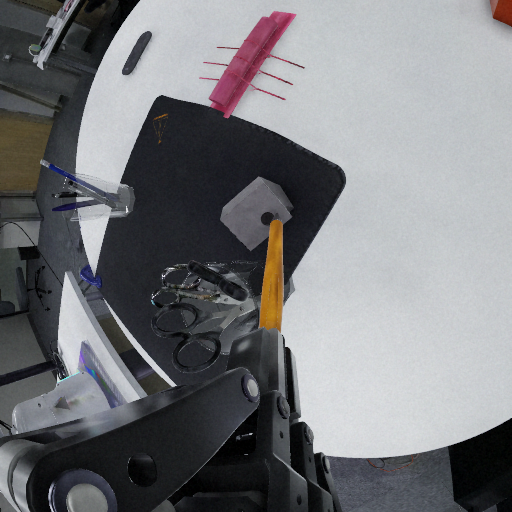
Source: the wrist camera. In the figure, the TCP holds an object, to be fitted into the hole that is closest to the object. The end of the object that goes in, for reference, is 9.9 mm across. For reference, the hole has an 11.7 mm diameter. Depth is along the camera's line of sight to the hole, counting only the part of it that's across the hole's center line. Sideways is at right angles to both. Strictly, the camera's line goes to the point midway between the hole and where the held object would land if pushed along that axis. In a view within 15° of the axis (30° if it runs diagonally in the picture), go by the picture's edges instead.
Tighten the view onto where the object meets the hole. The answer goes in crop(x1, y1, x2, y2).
crop(230, 180, 330, 280)
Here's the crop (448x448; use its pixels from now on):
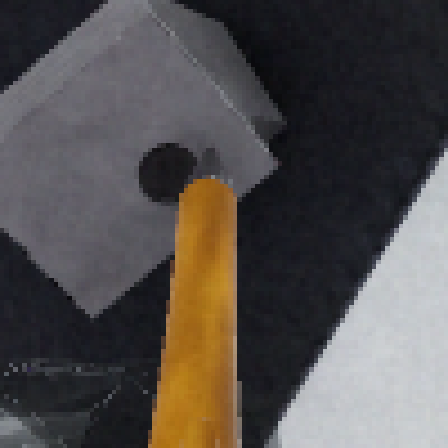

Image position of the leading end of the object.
[210, 152]

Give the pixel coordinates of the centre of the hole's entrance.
[169, 174]

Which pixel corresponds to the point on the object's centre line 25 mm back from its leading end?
[207, 223]

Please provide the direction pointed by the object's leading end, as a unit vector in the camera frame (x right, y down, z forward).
[0.09, -0.61, 0.78]

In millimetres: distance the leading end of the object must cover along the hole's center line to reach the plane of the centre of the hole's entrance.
Can't tell exactly from this far: probably 0 to 20 mm. A closer look would help.

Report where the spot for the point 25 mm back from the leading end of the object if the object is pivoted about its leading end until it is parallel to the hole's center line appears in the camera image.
[232, 189]

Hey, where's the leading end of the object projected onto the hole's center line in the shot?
[169, 174]

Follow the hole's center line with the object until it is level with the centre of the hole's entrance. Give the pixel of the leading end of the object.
[210, 151]

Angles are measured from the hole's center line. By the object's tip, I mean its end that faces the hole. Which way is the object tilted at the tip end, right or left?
Right

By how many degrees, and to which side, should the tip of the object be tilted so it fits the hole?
14° to the left

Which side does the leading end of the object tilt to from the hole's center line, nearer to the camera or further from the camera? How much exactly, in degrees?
9° nearer

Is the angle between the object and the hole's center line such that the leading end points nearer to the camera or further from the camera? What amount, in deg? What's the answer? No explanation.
9° nearer
